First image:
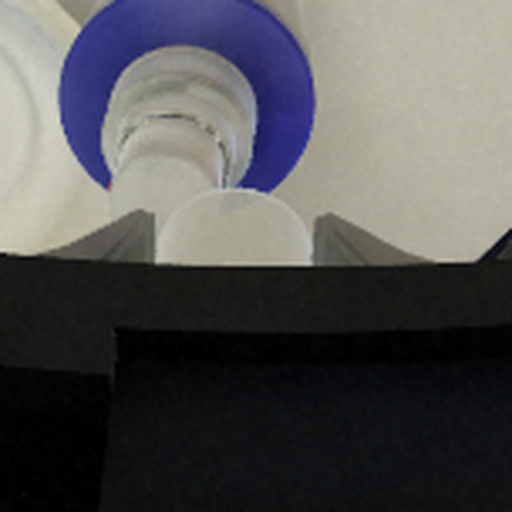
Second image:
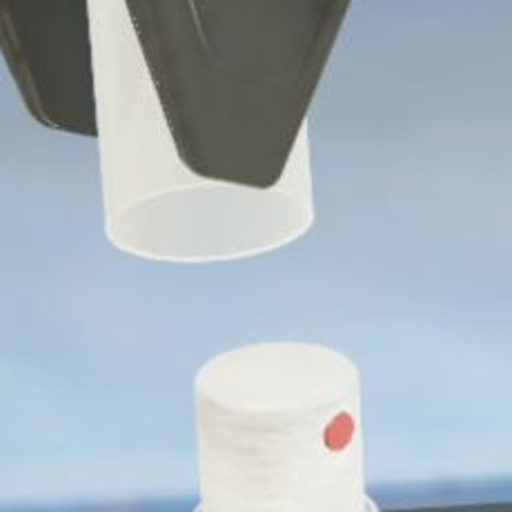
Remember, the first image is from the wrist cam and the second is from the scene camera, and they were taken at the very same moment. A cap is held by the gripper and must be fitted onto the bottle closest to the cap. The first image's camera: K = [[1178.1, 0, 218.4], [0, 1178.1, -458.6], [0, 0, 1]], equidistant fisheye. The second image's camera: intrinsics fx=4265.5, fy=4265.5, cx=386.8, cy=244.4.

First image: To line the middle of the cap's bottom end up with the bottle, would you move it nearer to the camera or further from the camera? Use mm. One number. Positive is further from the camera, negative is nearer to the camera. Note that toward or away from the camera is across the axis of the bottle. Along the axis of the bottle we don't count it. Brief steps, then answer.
The first image: leading end at [234, 254], bottle at [163, 205]
The second image: leading end at [209, 222], bottle at [276, 372]
Let g be the gap along the axis, d the offset away from the first image's camera, and s the offset to the right in the first image
s ≈ 11.4 mm
In the first image it looks 5.6 mm out along the axis: 0.4 g + 0.91 d - 0.07 s = 5.6
In the second image it looks 16.4 mm out along the axis: 0.91 g + 0.24 d + 0.33 s = 16.4
Solving: g = 13.6 mm, d = 1.0 mm
So: -1.0
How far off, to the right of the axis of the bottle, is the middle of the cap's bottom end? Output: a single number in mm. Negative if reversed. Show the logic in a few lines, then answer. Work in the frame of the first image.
Leading end at [234, 254], bottle at [163, 205]
Gap along the axis ≈ 13.6 mm
Pushed straight on, it lands at [236, 218]
Its miss has a component of 74.0 px to the right
Scale that way ≈ 6.48 px/mm
Offset = 74.0 / 6.48 = 11.4 mm
So: +11.4
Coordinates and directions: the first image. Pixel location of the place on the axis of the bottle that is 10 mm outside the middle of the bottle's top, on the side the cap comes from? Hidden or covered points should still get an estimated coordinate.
[158, 230]
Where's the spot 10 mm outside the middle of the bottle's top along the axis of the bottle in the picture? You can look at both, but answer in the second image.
[270, 285]
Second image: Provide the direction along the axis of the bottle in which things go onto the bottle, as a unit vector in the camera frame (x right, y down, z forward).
[0.05, 0.92, 0.38]
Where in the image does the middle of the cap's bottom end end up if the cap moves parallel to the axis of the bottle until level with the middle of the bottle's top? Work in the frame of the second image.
[217, 339]
